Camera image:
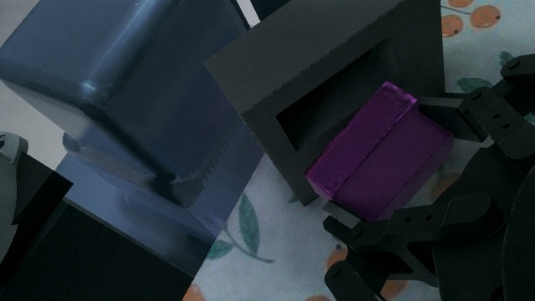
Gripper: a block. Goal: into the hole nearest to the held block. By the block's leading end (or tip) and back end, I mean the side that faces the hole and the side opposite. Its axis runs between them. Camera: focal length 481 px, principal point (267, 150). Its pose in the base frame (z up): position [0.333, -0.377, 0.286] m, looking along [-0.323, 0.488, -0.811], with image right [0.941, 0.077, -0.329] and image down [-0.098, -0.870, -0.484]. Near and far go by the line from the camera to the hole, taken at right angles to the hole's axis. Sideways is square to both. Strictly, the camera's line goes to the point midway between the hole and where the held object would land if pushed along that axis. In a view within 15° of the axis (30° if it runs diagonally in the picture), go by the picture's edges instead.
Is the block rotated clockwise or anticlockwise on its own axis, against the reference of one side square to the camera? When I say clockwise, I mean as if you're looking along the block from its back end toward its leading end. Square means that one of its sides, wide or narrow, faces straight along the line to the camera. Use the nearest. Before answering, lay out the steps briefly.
Across its leading end, its midline runs from (309, 183) to (390, 94)
Square to the camera, that would run from (313, 186) to (387, 89)
So it's rolled about 14° clockwise
Answer: Clockwise
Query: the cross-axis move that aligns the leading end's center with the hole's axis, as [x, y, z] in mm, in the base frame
[5.5, 3.8, 20.1]
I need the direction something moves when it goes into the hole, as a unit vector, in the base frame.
[-0.57, 0.82, 0.00]
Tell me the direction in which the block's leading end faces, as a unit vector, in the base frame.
[-0.73, 0.67, 0.10]
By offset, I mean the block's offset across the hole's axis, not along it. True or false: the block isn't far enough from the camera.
False
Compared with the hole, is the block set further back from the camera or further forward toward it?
Further back
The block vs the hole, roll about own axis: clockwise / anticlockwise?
Anticlockwise
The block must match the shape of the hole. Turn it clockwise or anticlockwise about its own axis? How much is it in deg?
3 degrees clockwise
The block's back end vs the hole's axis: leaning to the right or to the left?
Right
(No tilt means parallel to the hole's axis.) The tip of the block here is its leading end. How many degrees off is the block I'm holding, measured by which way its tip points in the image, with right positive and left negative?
-11°
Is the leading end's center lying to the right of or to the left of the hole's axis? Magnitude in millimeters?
10.8 mm left
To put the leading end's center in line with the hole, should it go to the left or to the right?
Right
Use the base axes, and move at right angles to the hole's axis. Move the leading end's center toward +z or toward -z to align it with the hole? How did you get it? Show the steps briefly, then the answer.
Move to the right ≈ 10.8 mm, along [0.80, 0.55, 0.21]
Move away from the viewer ≈ -18.2 mm, along [0.18, 0.12, -0.98]
z: 10.8 × 0.21 + -18.2 × -0.98 = 20.1 mm
Answer: +z
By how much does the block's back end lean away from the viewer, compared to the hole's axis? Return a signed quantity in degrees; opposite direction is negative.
9
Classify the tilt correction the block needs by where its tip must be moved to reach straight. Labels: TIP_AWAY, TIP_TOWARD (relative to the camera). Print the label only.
TIP_AWAY
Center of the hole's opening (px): (341, 96)
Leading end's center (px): (350, 138)
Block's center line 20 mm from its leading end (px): (380, 160)
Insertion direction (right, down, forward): [-0.47, -0.66, 0.59]
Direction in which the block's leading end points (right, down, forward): [-0.67, -0.56, 0.48]
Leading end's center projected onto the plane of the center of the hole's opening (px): (338, 125)
